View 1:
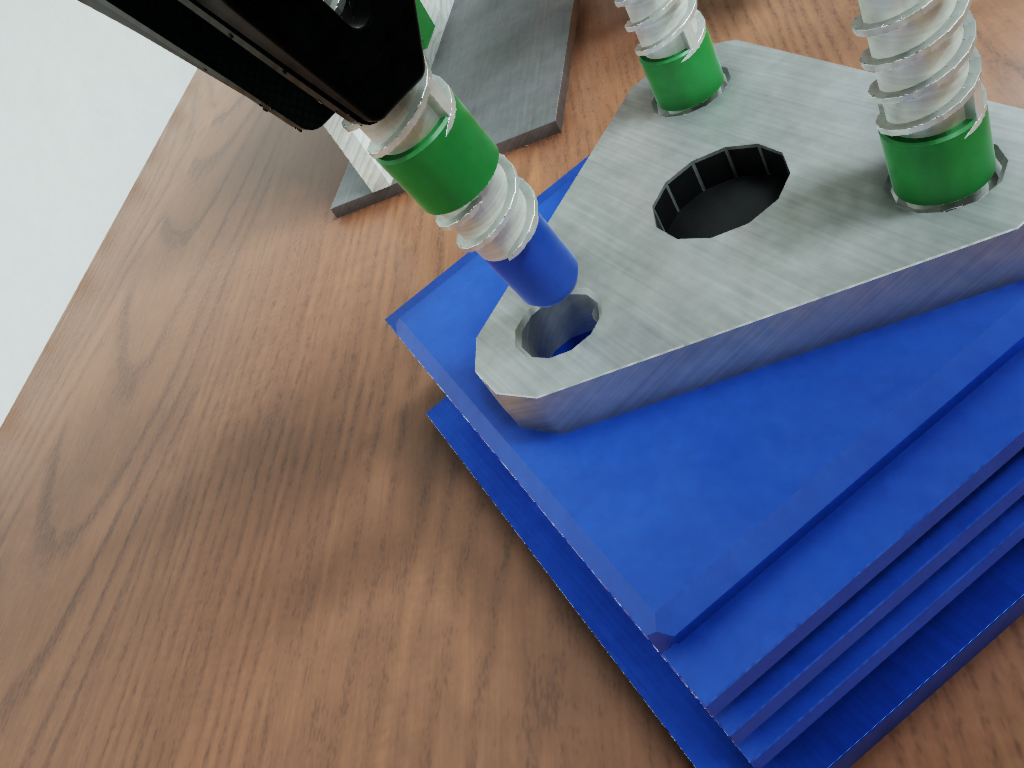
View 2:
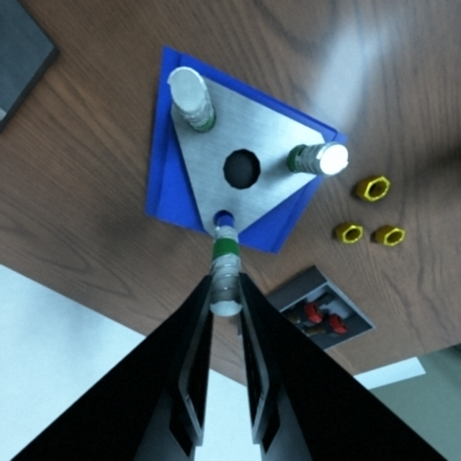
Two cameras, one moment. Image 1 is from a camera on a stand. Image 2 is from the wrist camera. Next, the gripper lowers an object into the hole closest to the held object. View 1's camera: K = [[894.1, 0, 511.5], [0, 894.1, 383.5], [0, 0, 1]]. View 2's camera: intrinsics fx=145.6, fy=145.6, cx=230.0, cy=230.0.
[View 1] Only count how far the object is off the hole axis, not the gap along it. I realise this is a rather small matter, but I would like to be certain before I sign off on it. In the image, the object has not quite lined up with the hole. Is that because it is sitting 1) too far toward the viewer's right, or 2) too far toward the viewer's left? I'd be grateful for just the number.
1
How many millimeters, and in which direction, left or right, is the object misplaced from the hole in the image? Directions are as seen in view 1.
4.2 mm, right
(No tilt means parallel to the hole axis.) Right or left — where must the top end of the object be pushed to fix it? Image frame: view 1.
It must be pushed to the right.
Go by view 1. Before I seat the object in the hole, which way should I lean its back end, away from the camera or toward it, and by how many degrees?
Away from the camera, by 5 degrees.
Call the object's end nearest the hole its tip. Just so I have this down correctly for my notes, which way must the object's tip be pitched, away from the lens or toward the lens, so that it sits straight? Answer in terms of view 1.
Toward
